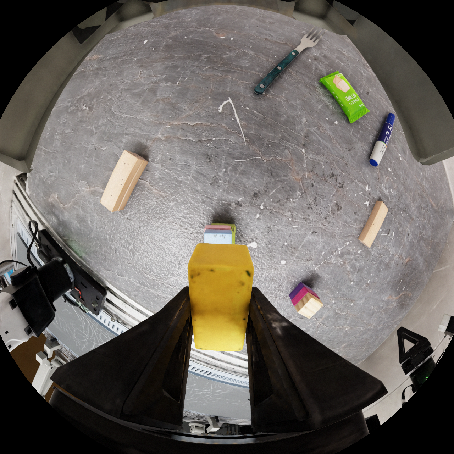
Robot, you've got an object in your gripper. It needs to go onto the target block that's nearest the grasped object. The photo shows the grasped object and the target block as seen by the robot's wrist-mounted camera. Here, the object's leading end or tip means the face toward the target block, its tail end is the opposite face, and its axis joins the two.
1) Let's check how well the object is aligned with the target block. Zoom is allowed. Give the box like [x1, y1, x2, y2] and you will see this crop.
[130, 190, 310, 370]
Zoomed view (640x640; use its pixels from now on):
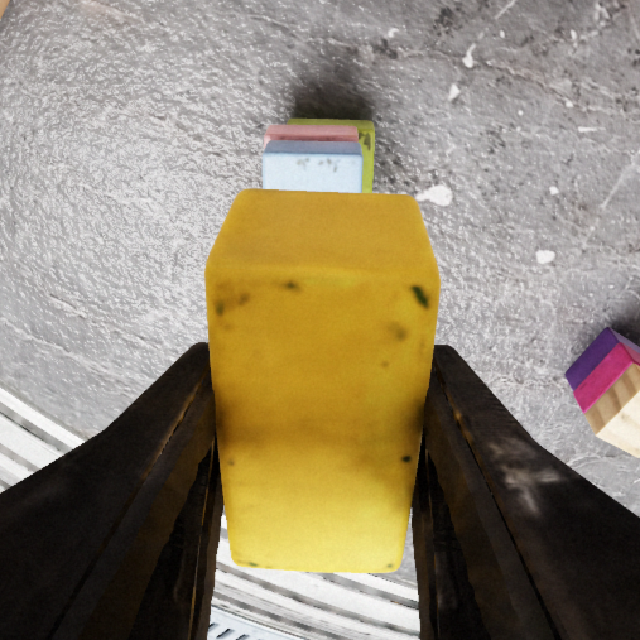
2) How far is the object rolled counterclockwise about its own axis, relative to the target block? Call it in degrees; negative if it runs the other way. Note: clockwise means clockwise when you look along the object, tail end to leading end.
-1
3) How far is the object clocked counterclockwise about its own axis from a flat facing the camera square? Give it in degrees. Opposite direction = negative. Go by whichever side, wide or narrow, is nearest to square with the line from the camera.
+1
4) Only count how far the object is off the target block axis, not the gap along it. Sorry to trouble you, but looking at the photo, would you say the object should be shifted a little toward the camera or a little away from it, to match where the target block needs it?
away
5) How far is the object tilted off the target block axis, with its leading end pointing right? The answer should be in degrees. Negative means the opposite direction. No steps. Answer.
0
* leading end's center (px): (322, 343)
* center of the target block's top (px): (311, 252)
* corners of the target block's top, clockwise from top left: (261, 151), (363, 154), (356, 339), (265, 336)
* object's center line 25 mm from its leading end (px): (318, 436)
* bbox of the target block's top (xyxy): [261, 151, 363, 339]
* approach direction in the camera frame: [-0.01, -0.23, 0.97]
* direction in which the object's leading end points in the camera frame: [-0.01, -0.23, 0.97]
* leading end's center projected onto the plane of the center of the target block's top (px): (328, 201)
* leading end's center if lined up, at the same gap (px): (296, 412)
